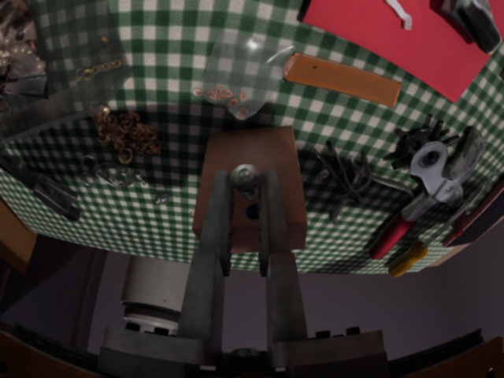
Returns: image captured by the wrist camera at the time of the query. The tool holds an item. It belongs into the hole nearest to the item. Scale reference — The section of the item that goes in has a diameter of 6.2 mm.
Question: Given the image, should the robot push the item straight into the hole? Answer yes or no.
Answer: No. Swing the item's rear end 9° away from the camera, pivoting on its leading end. Then push it straight in.
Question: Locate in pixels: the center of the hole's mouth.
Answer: (254, 211)
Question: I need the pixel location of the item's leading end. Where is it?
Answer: (250, 193)
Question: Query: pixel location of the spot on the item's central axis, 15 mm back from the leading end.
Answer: (244, 174)
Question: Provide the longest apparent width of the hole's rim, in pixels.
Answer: 17 px
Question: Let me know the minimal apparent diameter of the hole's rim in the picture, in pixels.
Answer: 14 px
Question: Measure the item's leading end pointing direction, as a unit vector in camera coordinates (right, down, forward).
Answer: [0.13, 0.49, 0.86]
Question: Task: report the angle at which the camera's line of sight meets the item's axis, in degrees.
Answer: 30°
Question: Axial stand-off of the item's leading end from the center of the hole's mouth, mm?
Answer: 14.8 mm
